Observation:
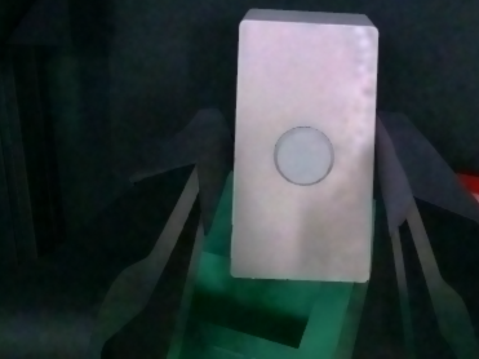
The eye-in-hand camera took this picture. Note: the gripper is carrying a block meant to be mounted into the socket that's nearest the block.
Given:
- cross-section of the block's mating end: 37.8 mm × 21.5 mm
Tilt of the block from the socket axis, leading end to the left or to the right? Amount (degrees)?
Left, 1°
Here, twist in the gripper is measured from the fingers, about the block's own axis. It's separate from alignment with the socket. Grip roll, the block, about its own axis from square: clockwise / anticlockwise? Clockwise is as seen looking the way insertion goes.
Anticlockwise
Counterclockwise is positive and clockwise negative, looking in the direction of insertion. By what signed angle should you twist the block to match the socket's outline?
-16°
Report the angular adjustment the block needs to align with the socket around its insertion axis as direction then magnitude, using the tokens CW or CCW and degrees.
CW 16
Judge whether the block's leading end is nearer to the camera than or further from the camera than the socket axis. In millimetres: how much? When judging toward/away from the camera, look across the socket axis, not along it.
Further, 1 mm
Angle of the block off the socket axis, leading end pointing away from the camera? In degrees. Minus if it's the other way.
-4
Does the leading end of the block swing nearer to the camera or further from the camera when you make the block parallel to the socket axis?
Further
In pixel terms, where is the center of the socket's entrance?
[240, 293]
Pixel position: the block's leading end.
[297, 258]
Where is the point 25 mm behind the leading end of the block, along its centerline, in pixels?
[302, 176]
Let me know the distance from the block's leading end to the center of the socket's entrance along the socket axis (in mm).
11 mm
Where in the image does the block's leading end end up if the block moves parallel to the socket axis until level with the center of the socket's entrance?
[296, 293]
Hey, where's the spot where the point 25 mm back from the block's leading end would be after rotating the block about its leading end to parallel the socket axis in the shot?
[300, 179]
